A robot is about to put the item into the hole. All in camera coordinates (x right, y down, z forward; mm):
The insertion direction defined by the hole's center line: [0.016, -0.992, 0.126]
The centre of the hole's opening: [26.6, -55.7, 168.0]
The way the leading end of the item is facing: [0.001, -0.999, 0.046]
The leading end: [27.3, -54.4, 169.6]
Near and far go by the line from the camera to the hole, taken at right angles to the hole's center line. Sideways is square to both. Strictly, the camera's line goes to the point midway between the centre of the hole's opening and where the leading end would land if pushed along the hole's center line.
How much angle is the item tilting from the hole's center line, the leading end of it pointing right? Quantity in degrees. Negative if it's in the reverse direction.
0

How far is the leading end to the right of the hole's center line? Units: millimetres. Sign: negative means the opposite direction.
0

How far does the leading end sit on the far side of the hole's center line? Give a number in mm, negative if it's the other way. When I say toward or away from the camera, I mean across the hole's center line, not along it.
+2

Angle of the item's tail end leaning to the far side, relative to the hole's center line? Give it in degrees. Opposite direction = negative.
+5
